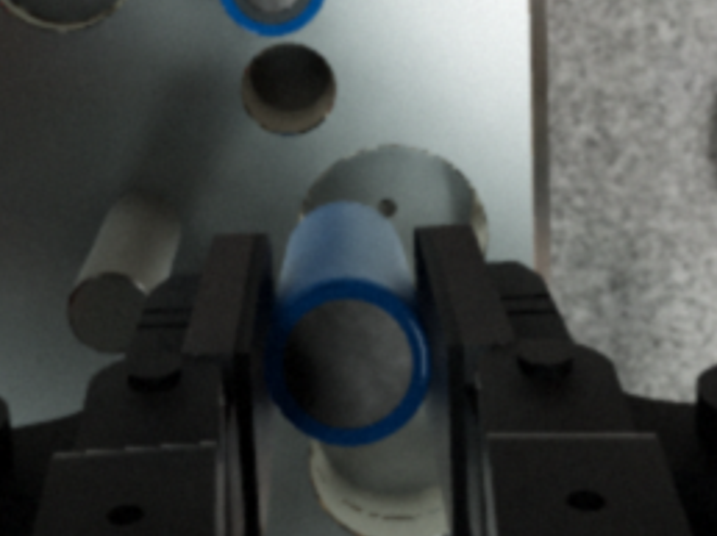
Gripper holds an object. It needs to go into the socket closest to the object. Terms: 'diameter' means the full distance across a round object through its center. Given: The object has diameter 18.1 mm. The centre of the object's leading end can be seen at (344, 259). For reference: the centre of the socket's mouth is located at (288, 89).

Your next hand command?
Swing the object's rear end 11° down in the image, pivoting on its leading end. Shift the object 9.6 mm left and 10.7 mm up in the image. Then guide it straight in.

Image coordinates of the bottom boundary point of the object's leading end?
(344, 317)

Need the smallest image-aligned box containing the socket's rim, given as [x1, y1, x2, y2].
[243, 45, 333, 132]

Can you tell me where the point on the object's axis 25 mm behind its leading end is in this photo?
(345, 291)

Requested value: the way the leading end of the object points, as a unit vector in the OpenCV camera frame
[0.05, 0.00, 1.00]

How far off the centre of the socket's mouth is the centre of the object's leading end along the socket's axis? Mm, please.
Can't tell exactly when looking along the axis: roughly 55 to 82 mm. A look from the side would settle it.

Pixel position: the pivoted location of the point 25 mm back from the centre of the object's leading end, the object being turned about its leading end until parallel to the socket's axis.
(349, 326)

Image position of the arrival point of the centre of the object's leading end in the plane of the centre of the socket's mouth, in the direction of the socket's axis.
(335, 140)

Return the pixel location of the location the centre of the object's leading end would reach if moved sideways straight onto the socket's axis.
(282, 192)
